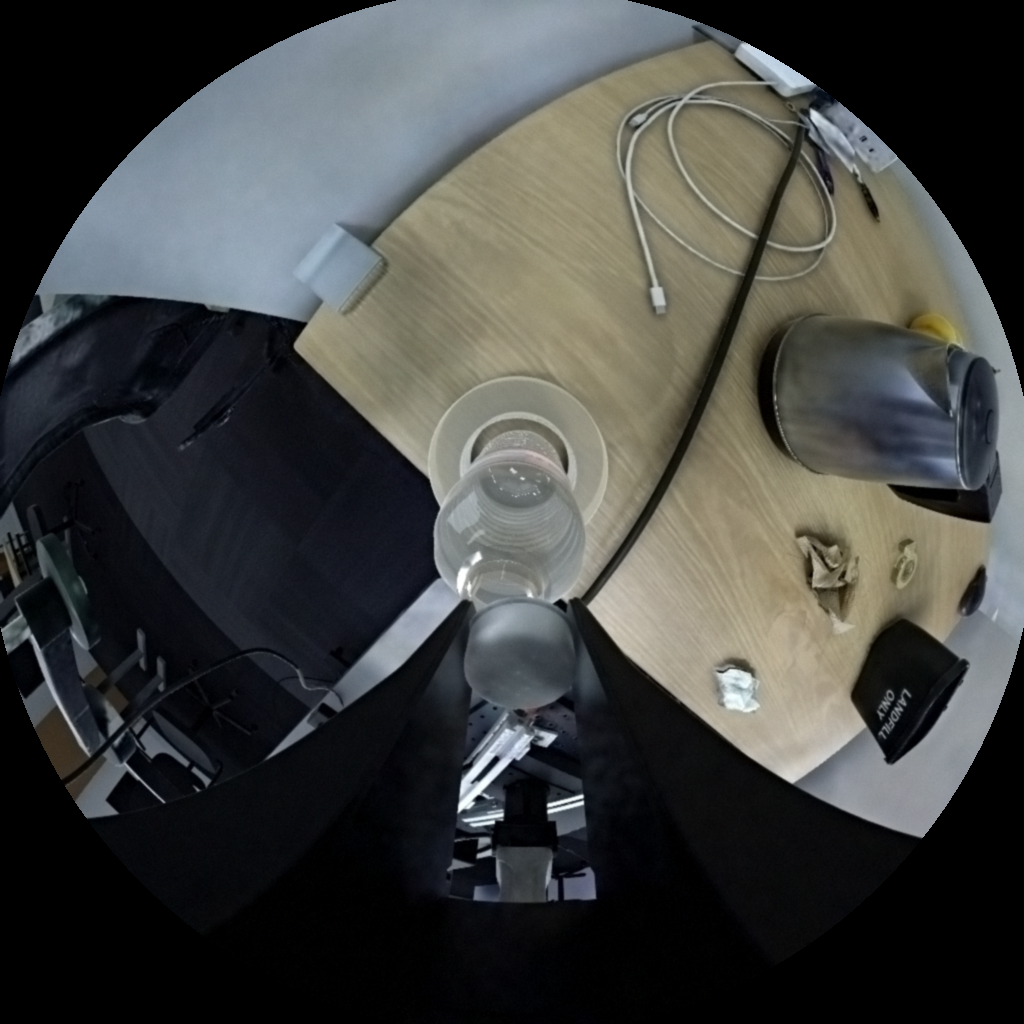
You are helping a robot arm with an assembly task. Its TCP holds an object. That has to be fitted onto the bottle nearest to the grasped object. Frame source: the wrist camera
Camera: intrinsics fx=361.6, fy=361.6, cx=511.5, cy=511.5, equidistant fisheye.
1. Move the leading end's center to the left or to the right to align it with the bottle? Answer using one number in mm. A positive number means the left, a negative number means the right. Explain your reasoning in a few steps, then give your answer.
Leading end at (521, 642), bottle at (501, 609)
Gap along the axis ≈ 14.8 mm
Pushed straight on, it lands at (522, 610)
Its miss has a component of 21.2 px to the right
Scale that way ≈ 3.43 px/mm
Offset = 21.2 / 3.43 = 6.2 mm
So: +6.2

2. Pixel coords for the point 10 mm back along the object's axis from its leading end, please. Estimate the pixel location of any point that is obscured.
(520, 668)

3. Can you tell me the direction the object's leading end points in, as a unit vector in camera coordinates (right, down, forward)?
[0.04, -0.31, 0.95]

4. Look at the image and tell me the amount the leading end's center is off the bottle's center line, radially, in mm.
6.2 mm
